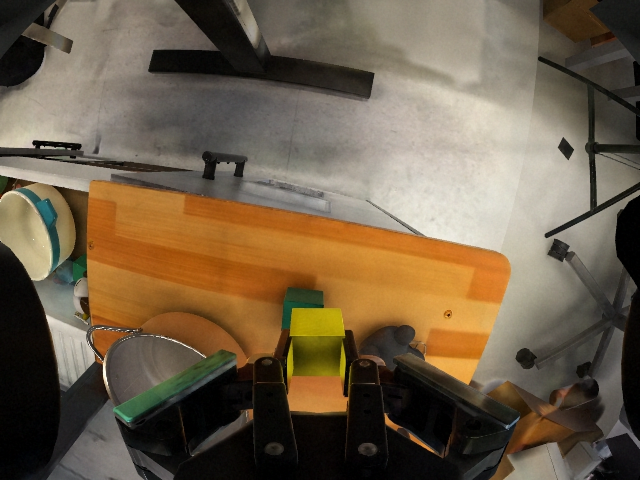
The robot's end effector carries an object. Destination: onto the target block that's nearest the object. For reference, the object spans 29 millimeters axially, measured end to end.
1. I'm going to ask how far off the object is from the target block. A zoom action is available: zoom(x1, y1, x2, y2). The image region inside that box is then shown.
zoom(230, 240, 400, 410)
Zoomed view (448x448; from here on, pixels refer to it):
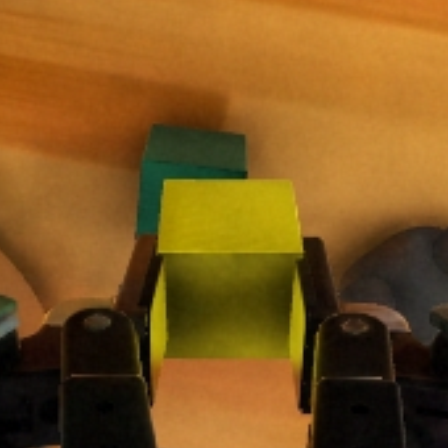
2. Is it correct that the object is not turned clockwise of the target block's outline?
Yes
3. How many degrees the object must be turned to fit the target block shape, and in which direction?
5° clockwise
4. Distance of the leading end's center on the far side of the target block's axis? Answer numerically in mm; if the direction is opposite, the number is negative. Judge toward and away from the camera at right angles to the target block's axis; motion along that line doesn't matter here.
-14
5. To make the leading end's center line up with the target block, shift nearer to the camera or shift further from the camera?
further
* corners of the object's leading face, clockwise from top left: (163, 177), (292, 178), (285, 279), (165, 278)
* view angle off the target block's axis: 27°
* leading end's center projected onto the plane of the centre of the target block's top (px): (228, 169)
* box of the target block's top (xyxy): [133, 158, 248, 264]
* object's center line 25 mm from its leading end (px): (228, 297)
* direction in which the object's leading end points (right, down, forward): [-0.03, -0.31, 0.95]
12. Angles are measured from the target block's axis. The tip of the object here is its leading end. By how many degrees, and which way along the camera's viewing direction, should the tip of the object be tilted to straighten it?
6° away from the camera
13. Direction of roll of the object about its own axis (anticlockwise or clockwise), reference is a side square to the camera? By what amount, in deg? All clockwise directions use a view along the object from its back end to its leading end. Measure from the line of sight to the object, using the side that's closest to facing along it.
clockwise, 2°
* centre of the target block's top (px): (189, 213)
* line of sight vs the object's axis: 34°
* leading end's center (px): (226, 231)
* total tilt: 7°
